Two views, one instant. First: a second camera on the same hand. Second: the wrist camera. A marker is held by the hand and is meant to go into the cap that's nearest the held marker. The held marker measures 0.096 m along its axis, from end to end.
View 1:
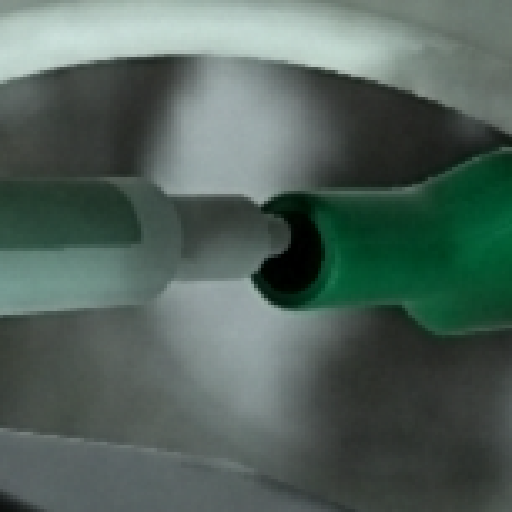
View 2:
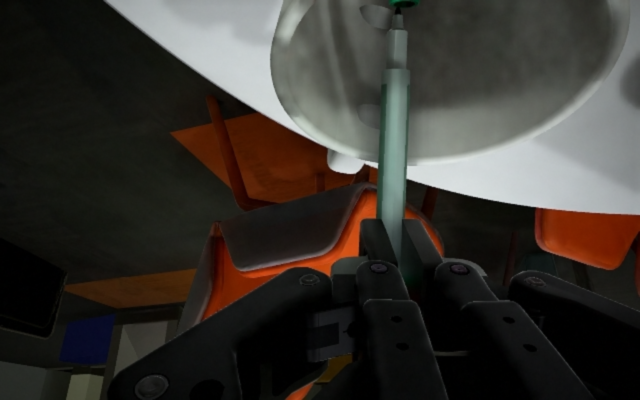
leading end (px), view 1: (296, 234)
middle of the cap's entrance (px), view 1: (289, 251)
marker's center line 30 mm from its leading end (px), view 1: (60, 243)
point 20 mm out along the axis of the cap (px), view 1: (137, 260)
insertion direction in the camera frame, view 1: [0.57, 0.02, 0.82]
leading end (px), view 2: (398, 6)
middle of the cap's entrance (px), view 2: (404, 4)
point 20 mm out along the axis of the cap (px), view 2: (402, 64)
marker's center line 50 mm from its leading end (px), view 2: (392, 154)
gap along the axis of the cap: 1 mm
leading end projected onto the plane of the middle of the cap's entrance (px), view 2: (398, 4)
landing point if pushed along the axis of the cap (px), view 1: (302, 234)

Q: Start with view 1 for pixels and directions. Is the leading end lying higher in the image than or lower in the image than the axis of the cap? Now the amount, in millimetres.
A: higher, 1 mm

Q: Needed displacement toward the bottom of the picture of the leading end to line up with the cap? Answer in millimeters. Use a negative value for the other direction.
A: 1

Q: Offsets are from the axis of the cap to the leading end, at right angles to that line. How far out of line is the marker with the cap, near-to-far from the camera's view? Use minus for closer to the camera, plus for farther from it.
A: -1 mm

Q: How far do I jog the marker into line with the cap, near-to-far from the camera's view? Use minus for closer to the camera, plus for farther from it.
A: +1 mm

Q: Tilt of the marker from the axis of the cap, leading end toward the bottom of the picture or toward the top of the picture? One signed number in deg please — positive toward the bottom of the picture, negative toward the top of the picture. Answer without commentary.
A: 1
